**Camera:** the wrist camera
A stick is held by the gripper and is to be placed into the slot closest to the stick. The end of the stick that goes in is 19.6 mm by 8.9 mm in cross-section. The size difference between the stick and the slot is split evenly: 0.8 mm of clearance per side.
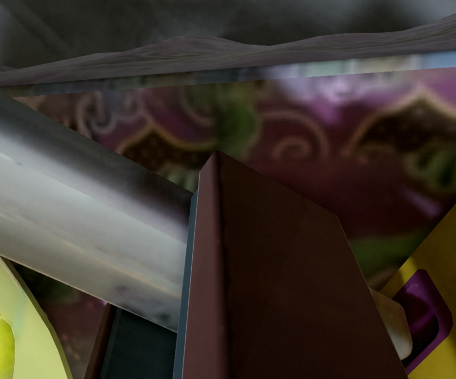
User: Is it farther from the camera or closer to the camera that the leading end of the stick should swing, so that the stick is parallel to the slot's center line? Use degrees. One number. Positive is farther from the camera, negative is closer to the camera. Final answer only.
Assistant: -2
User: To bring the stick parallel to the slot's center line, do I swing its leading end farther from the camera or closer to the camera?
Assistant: closer
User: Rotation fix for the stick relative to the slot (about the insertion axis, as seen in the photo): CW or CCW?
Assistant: CCW
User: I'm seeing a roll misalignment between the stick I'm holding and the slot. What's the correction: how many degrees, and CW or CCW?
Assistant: 9° CCW
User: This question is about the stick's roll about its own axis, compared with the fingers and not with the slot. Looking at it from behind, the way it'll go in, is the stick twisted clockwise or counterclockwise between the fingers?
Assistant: clockwise
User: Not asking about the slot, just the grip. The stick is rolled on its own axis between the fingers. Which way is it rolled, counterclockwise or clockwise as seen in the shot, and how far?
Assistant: Clockwise, 5°
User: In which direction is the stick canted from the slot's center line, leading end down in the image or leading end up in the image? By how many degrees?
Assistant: down, 6°
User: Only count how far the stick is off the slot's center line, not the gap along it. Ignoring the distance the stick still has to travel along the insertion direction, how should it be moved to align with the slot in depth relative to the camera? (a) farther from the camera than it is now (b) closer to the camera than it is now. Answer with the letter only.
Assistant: b
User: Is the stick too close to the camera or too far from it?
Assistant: Too far
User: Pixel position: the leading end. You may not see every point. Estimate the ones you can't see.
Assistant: (372, 356)
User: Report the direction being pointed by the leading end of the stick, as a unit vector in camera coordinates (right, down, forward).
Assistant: [0.85, 0.47, 0.25]
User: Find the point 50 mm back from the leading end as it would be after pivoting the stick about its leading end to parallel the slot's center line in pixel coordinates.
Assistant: (71, 251)
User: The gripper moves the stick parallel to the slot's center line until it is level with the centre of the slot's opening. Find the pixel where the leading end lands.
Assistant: (376, 358)
